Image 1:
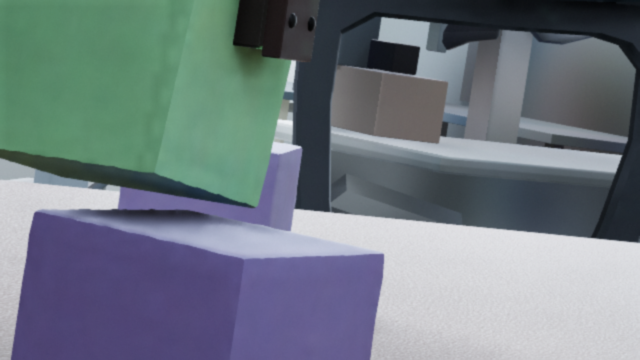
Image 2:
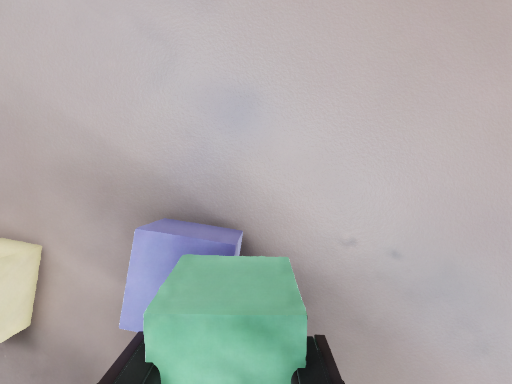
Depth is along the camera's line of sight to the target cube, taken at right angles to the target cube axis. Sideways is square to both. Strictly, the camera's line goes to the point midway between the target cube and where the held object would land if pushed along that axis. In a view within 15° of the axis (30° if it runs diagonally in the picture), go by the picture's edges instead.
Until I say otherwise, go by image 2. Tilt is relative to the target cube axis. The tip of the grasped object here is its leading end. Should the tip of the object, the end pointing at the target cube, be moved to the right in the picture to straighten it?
Yes

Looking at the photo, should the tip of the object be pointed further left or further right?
It should be pointed further right.

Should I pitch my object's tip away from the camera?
Yes.

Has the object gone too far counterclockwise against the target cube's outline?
Yes

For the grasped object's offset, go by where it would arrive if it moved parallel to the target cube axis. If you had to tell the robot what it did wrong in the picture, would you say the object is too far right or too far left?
I'd say it's too far right.
